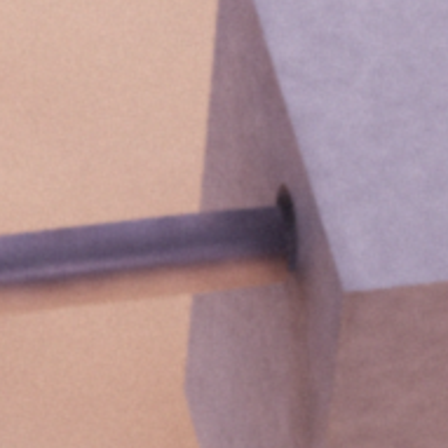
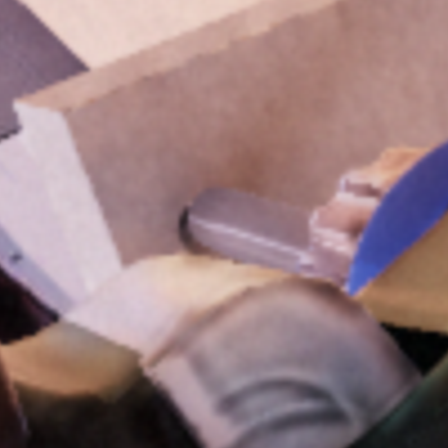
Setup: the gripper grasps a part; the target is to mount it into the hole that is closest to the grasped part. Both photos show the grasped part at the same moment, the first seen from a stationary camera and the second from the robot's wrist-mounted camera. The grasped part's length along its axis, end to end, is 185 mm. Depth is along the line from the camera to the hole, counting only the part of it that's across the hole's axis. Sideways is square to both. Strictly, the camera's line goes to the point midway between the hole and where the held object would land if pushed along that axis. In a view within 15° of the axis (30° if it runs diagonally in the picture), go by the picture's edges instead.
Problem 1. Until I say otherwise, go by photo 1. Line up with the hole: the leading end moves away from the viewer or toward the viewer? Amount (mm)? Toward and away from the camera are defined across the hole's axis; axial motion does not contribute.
Away, 0.5 mm
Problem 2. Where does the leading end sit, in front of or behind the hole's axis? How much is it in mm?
In front, 0.5 mm
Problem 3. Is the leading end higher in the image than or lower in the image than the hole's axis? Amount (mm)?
Lower, 1.6 mm
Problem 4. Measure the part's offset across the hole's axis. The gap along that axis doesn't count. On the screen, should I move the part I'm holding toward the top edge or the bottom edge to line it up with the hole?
top
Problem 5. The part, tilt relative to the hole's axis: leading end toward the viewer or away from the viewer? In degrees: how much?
Toward, 5°
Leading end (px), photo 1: (282, 243)
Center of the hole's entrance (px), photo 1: (287, 227)
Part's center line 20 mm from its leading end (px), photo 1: (84, 264)
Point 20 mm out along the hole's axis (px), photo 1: (91, 249)
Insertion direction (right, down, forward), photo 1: [0.98, -0.11, 0.16]
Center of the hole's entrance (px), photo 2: (214, 229)
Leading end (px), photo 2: (216, 216)
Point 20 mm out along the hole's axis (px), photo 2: (263, 246)
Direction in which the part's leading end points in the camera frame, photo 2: [-0.36, 0.04, 0.93]
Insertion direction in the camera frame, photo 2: [-0.29, 0.08, 0.95]
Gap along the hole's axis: 0.7 mm
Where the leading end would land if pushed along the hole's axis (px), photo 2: (214, 216)
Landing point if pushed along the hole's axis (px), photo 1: (289, 243)
